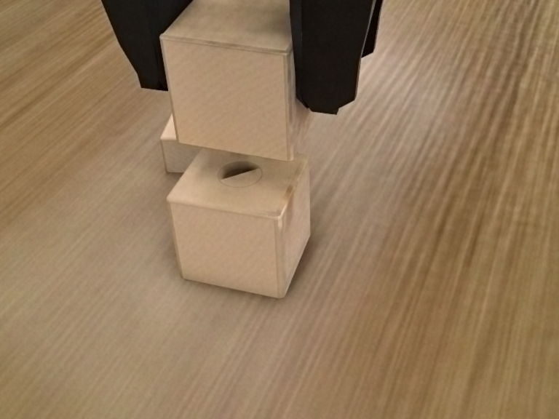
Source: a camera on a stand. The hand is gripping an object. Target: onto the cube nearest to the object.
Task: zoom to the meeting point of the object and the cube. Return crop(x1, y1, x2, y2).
crop(90, 0, 380, 290)
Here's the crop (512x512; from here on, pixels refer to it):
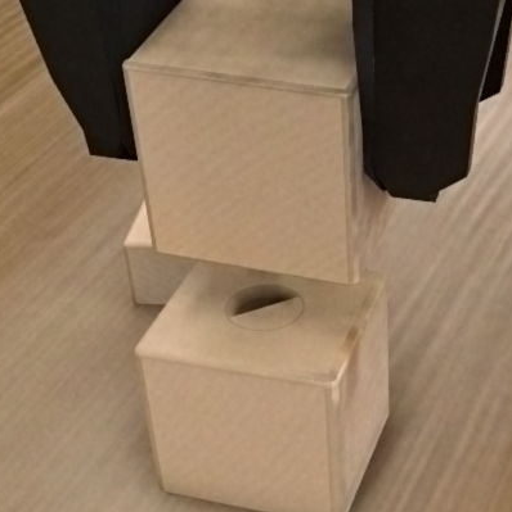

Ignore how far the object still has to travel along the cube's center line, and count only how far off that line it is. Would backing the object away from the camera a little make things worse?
Yes

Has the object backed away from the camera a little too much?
Yes

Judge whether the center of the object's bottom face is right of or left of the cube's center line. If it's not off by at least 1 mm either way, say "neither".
right

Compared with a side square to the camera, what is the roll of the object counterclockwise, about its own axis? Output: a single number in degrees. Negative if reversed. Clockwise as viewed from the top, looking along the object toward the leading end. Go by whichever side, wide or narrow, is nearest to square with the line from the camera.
-23

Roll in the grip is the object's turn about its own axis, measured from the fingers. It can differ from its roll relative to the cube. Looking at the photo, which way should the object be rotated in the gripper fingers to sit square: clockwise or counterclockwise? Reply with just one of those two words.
counterclockwise

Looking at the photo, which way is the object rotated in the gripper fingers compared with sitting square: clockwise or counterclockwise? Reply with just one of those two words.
clockwise

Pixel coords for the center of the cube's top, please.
(264, 307)

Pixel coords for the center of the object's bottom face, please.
(288, 211)

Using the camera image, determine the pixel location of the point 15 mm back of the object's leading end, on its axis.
(280, 122)

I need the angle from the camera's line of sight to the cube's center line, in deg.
55

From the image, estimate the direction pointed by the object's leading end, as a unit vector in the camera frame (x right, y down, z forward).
[0.04, 0.75, 0.66]

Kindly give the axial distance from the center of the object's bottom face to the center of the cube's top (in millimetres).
14

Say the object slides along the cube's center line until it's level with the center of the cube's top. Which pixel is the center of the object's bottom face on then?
(293, 289)
